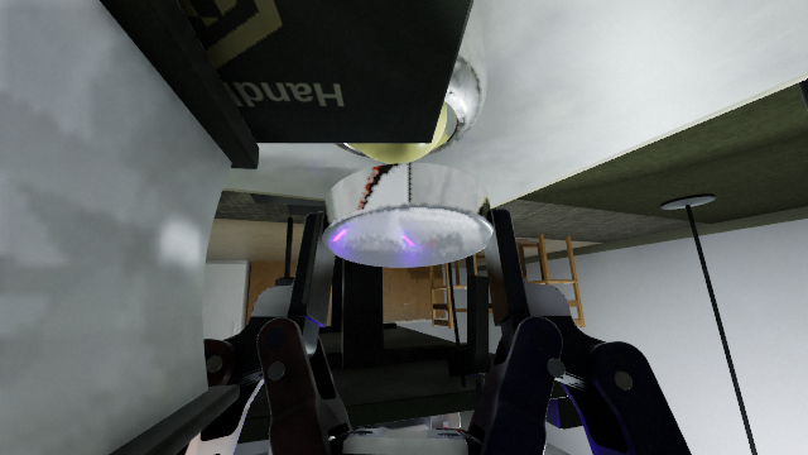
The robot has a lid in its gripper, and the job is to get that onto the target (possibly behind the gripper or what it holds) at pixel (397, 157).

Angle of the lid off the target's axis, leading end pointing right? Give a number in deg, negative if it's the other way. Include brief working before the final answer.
Leading end at (407,210)
10 mm back along its center line: (407,233)
If it were straight, that would be at (407,234)
The difference has a component of 0.1 px left
At about 2.58 px/mm, that's 0.1 / 2.58 = 0.0 mm
Its back end leans asin(0.0 / 10) = 0° that way
So: 0

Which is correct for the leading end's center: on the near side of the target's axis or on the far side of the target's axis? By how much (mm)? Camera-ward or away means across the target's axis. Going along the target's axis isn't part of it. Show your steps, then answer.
Leading end at (407,210), target at (397,157)
Gap along the axis ≈ 21.1 mm
Pushed straight on, it lands at (405,161)
Its miss has a component of 4.1 px to the far side
Scale that way ≈ 1.12 px/mm
Offset = 4.1 / 1.12 = 3.7 mm
So: 3.7 mm to the far side

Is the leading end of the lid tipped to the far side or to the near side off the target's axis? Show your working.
If it were straight, the lid would be seen about 73° from end-on
It's seen about 63° from end-on
Its back end leans 73 - 63 = 10° to the near side, so its leading end points to the far side
So: Far side

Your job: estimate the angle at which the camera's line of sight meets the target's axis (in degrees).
63

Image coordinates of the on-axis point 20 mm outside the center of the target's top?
(398,204)

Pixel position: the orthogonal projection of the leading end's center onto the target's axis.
(398,207)
